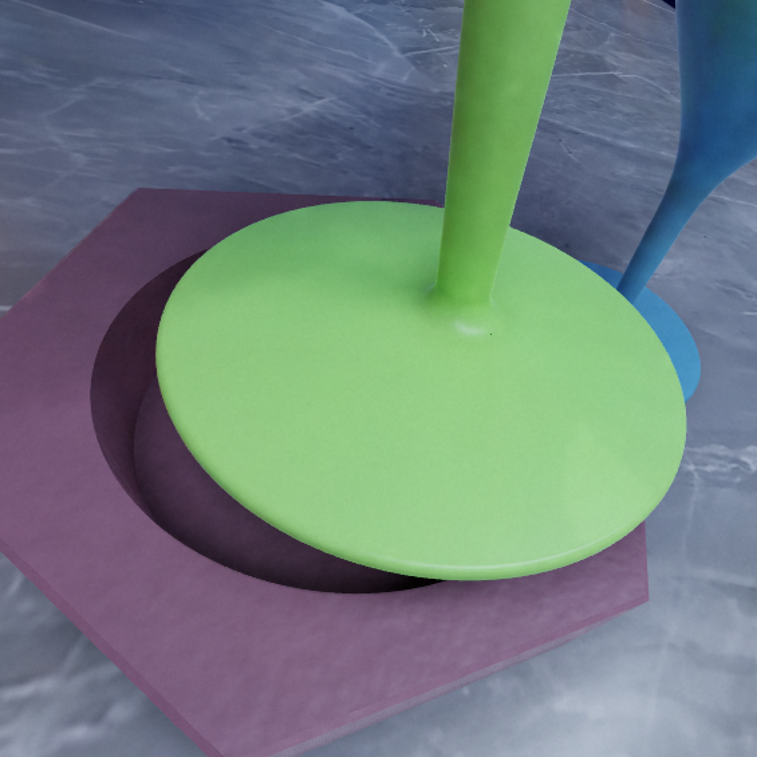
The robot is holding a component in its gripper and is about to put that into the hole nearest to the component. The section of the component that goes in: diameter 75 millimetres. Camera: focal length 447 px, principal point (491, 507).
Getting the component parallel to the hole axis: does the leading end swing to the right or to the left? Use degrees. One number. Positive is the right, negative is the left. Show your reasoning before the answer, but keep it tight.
Leading end at (452, 349)
30 mm back along its center line: (500, 97)
If it were straight, that would be at (508, 107)
The difference has a component of 8.8 px to the left
At about 10.65 px/mm, that's 8.8 / 10.65 = 0.8 mm
Its top leans asin(0.8 / 30) = 2° that way, so its leading end points to the right
Answer: -2

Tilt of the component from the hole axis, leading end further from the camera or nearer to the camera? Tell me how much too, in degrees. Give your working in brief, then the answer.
Leading end at (452, 349)
30 mm back along its center line: (500, 97)
If it were straight, that would be at (508, 107)
The difference has a component of 8.3 px further from the camera
At about 4.69 px/mm, that's 8.3 / 4.69 = 1.8 mm
Its top leans asin(1.8 / 30) = 3° that way, so its leading end points nearer to the camera
Answer: nearer, 3°

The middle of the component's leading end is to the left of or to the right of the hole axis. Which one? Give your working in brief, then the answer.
Leading end at (452, 349), hole at (370, 373)
Gap along the axis ≈ 12.4 mm
Pushed straight in, it lands at (439, 403)
Its miss has a component of 72.6 px to the right
Scale that way ≈ 5.89 px/mm
Offset = 72.6 / 5.89 = 12.3 mm
Answer: right

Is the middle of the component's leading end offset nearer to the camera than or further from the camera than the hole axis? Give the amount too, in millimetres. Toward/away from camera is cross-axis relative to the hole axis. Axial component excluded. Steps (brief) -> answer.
Leading end at (452, 349), hole at (370, 373)
Gap along the axis ≈ 12.4 mm
Pushed straight in, it lands at (439, 403)
Its miss has a component of 17.2 px nearer to the camera
Scale that way ≈ 4.35 px/mm
Offset = 17.2 / 4.35 = 4.0 mm
Answer: nearer, 4.0 mm

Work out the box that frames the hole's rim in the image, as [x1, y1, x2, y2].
[90, 229, 580, 593]

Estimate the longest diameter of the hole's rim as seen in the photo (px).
491 px

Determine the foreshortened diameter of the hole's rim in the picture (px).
358 px

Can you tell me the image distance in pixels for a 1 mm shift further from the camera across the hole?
4.3

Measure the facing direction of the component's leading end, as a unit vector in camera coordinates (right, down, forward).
[-0.22, 0.51, 0.83]

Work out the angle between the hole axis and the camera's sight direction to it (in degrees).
44°
